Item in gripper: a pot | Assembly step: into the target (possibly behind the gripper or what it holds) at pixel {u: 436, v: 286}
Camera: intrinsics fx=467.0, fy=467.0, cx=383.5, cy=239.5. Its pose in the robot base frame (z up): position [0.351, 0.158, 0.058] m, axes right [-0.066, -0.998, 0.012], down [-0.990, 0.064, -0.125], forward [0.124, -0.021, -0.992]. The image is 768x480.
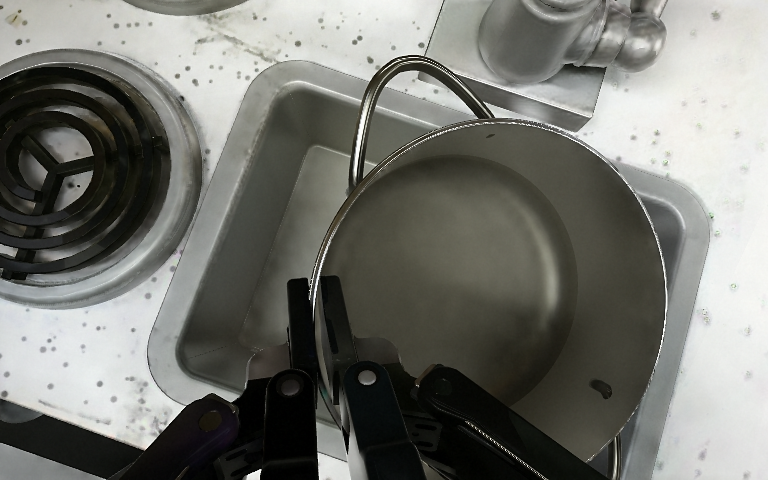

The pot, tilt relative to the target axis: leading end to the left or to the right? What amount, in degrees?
left, 11°

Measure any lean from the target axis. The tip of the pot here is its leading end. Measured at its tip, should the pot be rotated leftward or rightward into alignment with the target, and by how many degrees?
Rightward, 11°

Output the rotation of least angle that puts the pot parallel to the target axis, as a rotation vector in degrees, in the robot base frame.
[-11, 11, 0]

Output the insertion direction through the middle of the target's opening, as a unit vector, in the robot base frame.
[0.00, 0.00, -1.00]

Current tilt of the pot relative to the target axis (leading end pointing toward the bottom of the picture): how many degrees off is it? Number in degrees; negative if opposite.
-10

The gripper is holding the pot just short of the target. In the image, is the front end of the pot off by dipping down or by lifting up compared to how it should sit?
up

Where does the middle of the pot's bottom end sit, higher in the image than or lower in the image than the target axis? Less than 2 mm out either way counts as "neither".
neither
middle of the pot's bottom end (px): [443, 286]
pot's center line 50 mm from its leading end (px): [490, 306]
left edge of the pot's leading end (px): [330, 289]
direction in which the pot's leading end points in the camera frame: [-0.21, -0.05, 0.98]

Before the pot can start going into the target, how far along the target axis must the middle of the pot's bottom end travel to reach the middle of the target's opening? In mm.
Unclear from nearly end-on: about 4 to 28 mm. A look from the side would settle it.
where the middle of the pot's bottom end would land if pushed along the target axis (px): [438, 287]
